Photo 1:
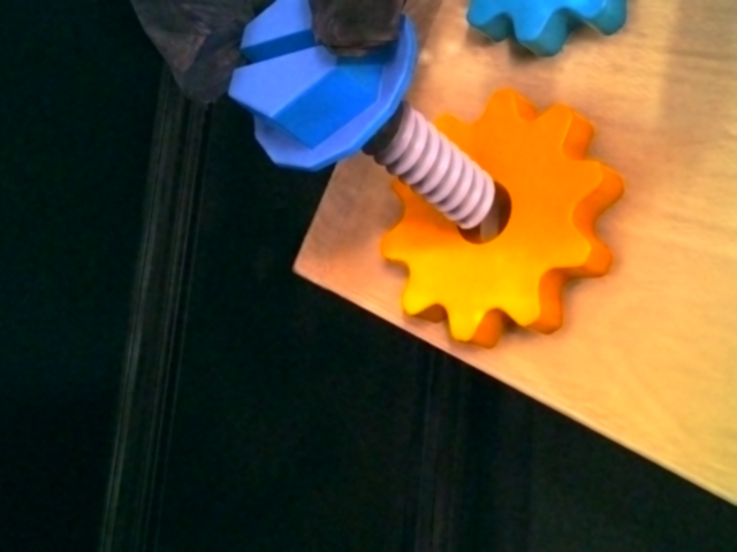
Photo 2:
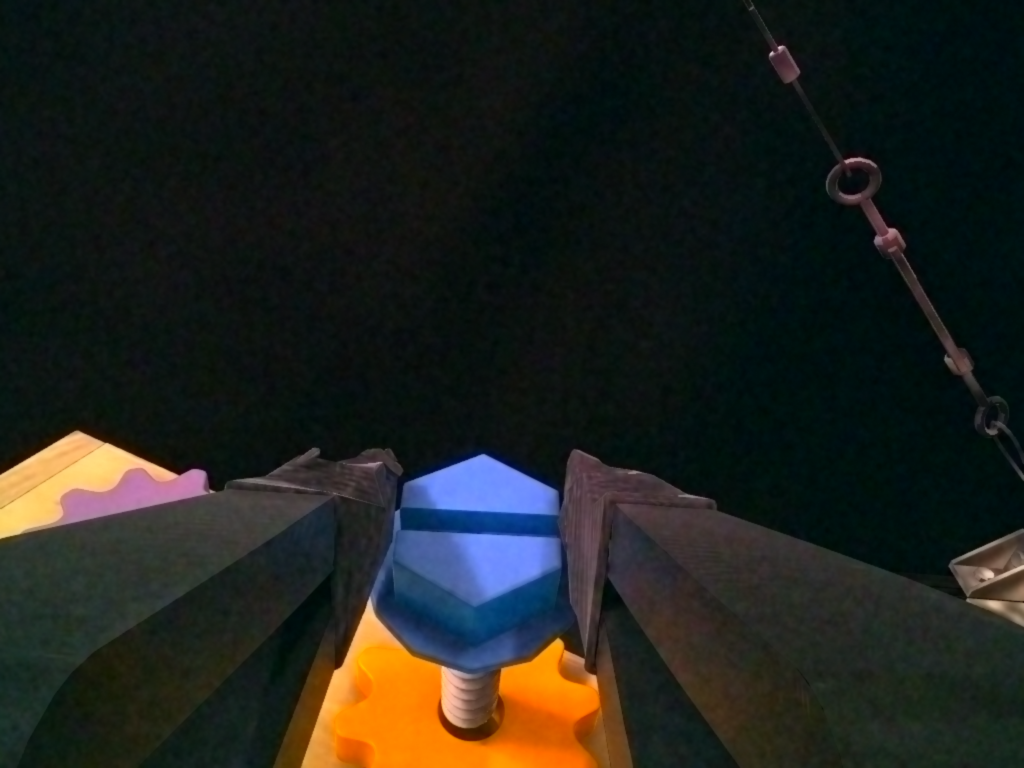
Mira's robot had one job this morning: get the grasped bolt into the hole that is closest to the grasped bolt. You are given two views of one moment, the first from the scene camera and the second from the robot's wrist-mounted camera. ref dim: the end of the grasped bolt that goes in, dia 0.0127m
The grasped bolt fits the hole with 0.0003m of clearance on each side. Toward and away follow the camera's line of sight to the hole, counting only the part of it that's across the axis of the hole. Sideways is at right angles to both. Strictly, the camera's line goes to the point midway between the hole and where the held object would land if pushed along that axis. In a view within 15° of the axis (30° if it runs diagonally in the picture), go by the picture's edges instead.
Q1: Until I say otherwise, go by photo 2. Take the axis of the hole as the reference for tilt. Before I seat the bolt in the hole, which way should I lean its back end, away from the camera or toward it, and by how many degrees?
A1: Away from the camera, by 10 degrees.

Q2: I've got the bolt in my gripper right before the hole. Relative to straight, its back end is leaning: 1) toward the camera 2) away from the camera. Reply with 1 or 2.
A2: 1

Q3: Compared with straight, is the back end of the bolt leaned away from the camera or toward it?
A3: Toward the camera
